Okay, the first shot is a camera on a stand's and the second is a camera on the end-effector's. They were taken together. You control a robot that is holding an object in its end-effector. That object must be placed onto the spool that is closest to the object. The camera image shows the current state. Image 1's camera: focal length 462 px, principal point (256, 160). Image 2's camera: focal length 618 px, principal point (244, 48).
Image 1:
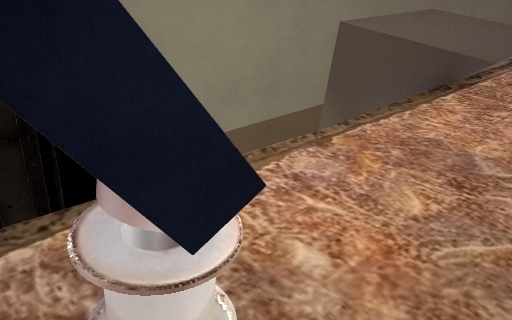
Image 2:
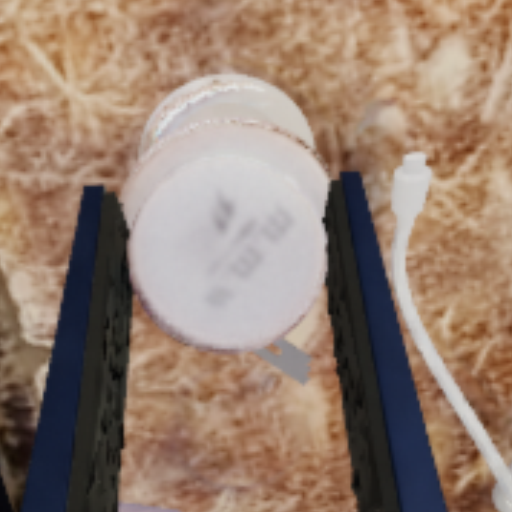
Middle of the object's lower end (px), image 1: (164, 197)
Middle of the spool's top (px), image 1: (158, 228)
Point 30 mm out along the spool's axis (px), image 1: (154, 140)
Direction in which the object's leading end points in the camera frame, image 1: [-0.20, 0.91, 0.37]
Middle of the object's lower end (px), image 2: (228, 240)
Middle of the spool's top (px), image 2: (231, 227)
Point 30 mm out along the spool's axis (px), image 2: (235, 307)
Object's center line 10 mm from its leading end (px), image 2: (227, 256)
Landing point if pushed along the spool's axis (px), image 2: (227, 217)
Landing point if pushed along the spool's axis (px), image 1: (165, 224)
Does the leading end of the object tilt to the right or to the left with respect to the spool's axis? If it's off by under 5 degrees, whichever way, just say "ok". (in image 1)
Left
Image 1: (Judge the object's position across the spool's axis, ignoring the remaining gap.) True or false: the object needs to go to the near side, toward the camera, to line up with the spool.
True
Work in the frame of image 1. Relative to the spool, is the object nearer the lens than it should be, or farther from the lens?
Farther
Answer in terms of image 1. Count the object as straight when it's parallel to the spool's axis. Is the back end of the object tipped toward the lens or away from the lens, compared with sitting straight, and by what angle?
Away from the lens, 4.5°
